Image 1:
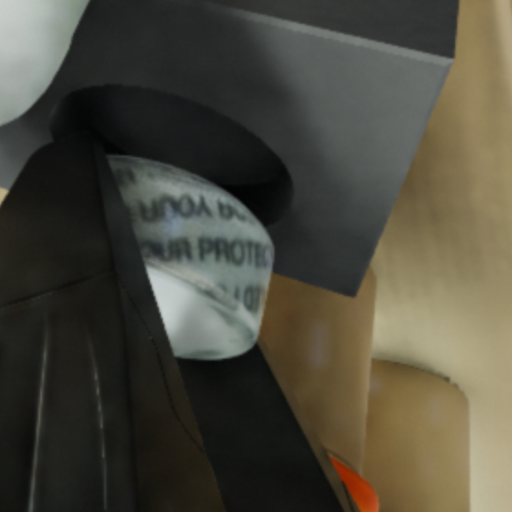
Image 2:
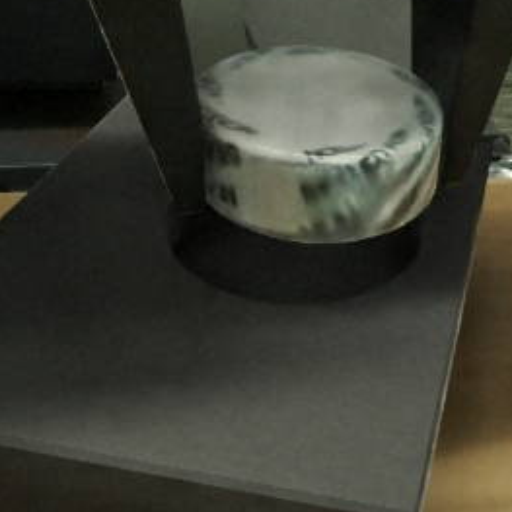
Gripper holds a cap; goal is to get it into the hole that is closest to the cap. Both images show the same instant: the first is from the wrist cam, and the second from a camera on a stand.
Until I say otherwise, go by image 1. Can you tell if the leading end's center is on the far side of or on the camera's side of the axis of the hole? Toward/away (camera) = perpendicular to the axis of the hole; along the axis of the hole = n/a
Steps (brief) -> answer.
Image 1: leading end at (158, 212), hole at (167, 164)
Image 2: leading end at (318, 180), hole at (299, 216)
Let g be the gap along the axis, d the offset away from image 1's camera, and s the offset to the right in image 1
s ≈ 1.2 mm
In image 1 it looks 7.9 mm out along the axis: 0.89 g + 0.46 d = 7.9
In image 2 it looks 2.8 mm across the axis (right is positive): 0.91 d + 0.42 s = 2.8
Solving: g = 7.6 mm, d = 2.5 mm
So: far side
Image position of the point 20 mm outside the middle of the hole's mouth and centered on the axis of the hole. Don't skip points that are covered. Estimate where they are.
(129, 275)
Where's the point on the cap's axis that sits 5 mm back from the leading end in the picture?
(149, 240)
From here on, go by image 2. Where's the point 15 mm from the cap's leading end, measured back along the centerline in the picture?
(323, 101)
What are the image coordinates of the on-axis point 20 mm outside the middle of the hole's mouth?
(303, 116)
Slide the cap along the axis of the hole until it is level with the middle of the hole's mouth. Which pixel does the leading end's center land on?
(316, 217)
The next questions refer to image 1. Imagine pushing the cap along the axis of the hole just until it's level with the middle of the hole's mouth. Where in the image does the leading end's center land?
(171, 173)
